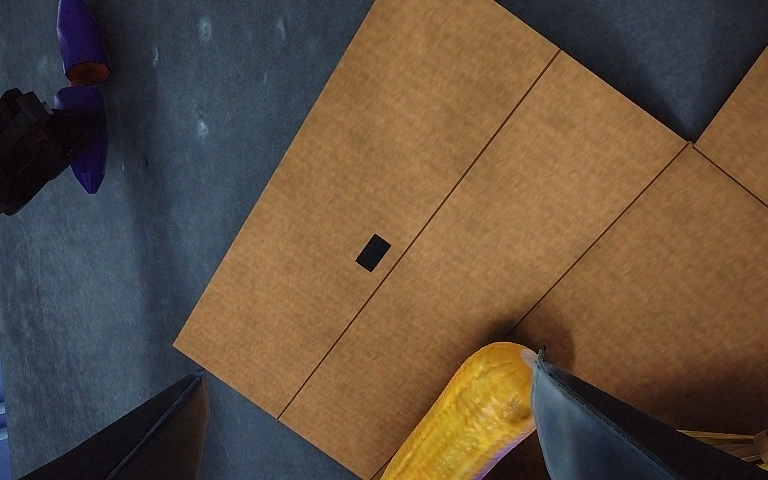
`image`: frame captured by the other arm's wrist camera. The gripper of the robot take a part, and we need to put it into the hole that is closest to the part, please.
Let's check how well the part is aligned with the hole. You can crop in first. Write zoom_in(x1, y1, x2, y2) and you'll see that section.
zoom_in(20, 20, 120, 120)
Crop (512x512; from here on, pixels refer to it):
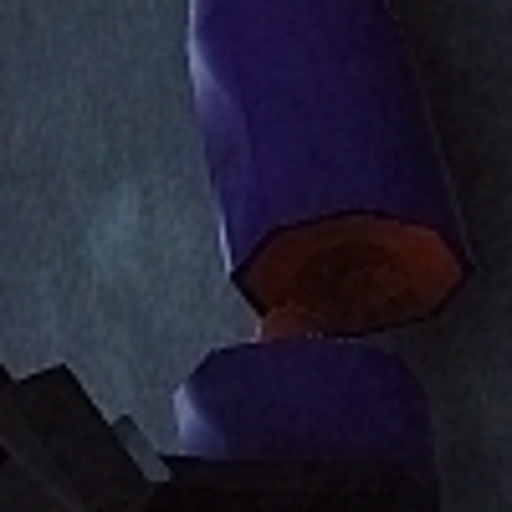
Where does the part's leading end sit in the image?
[292, 311]
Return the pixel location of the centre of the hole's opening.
[354, 274]
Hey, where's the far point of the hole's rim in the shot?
[361, 304]
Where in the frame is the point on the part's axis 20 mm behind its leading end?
[307, 422]
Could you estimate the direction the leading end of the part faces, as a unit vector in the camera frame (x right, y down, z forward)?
[-0.24, -0.94, 0.25]
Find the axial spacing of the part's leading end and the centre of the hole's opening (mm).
3.3 mm
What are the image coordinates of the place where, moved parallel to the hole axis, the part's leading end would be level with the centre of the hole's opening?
[287, 294]
